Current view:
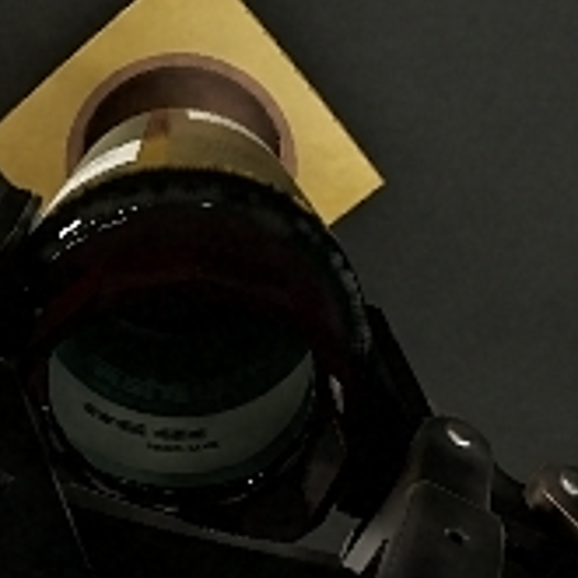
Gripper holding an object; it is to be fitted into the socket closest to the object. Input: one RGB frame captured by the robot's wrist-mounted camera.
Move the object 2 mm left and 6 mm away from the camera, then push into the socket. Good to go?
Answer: Not yet. That move goes the wrong way. Swing the object's tail end 4° away from the camera, pivoting on its leading end. Move the object 2 mm left and 6 mm toward the camera. Then slide it straight in.
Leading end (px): (180, 219)
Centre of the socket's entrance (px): (180, 169)
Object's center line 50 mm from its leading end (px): (180, 281)
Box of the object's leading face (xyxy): [73, 111, 287, 318]
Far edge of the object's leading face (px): (170, 318)
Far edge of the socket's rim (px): (170, 265)
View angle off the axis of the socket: 15°
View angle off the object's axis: 15°
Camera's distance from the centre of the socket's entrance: 22.7 cm
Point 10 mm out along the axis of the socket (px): (179, 177)
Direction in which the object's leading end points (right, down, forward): [0.02, -0.27, 0.96]
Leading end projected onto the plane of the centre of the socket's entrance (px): (183, 186)
